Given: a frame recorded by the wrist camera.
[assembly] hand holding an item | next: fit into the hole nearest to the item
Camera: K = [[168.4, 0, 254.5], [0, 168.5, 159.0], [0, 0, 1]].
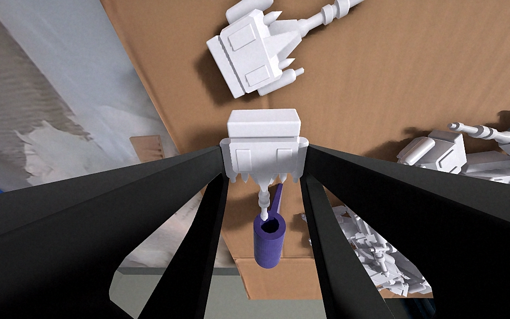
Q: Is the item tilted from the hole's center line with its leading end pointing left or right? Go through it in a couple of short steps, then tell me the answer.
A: Leading end at (264, 219)
50 mm back along its center line: (263, 149)
If it were straight, that would be at (267, 149)
The difference has a component of 3.9 px left
At about 2.37 px/mm, that's 3.9 / 2.37 = 1.6 mm
Its rear end leans asin(1.6 / 50) = 2° that way, so its leading end points right
Final answer: Right
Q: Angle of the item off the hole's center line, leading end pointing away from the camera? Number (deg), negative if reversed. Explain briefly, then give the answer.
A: Leading end at (264, 219)
50 mm back along its center line: (263, 149)
If it were straight, that would be at (267, 149)
The difference has a component of 0.3 px away from the camera
At about 1.32 px/mm, that's 0.3 / 1.32 = 0.2 mm
Its rear end leans asin(0.2 / 50) = 0° that way
Final answer: 0
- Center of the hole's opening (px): (269, 224)
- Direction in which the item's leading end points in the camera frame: [0.04, 0.80, 0.60]
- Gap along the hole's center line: 4.3 mm
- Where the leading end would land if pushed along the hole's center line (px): (264, 223)
